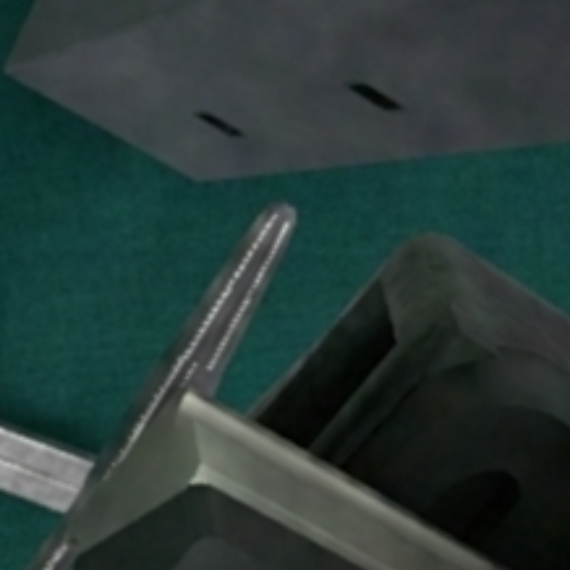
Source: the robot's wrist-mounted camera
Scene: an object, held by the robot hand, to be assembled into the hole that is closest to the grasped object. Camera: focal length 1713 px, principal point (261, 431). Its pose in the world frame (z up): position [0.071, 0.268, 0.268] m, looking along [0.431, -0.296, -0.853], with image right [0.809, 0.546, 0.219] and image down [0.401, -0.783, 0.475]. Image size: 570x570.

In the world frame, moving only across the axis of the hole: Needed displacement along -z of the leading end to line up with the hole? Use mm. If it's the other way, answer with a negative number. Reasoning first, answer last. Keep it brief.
Move right ≈ 4.0 mm, along [0.91, 0.18, 0.37]
Move to the far side ≈ -5.1 mm, along [0.41, -0.40, -0.82]
z: 4.0 × 0.37 + -5.1 × -0.82 = 5.7 mm
Answer: -5.7
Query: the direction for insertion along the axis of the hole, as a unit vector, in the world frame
[0.00, 0.90, -0.43]
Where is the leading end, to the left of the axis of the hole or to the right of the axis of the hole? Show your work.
Leading end at (287, 205), hole at (375, 97)
Gap along the axis ≈ 13.4 mm
Pushed straight in, it lands at (335, 95)
Its miss has a component of 37.4 px left
Scale that way ≈ 9.24 px/mm
Offset = 37.4 / 9.24 = 4.0 mm
Answer: left
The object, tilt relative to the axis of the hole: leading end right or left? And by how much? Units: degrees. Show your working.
Leading end at (287, 205)
20 mm back along its center line: (193, 362)
If it were straight, that would be at (213, 372)
The difference has a component of 22.8 px left
At about 9.23 px/mm, that's 22.8 / 9.23 = 2.5 mm
Its tail end leans asin(2.5 / 20) = 7° that way, so its leading end points right
Answer: right, 7 degrees
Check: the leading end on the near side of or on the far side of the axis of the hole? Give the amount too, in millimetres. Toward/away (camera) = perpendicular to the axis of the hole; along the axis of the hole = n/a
far side, 5.1 mm
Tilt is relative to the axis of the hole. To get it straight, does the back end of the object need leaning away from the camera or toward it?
Toward the camera
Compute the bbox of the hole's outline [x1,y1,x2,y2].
[349, 83, 402, 110]
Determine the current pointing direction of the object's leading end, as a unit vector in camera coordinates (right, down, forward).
[0.51, -0.86, -0.03]
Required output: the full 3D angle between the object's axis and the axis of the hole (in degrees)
11 degrees
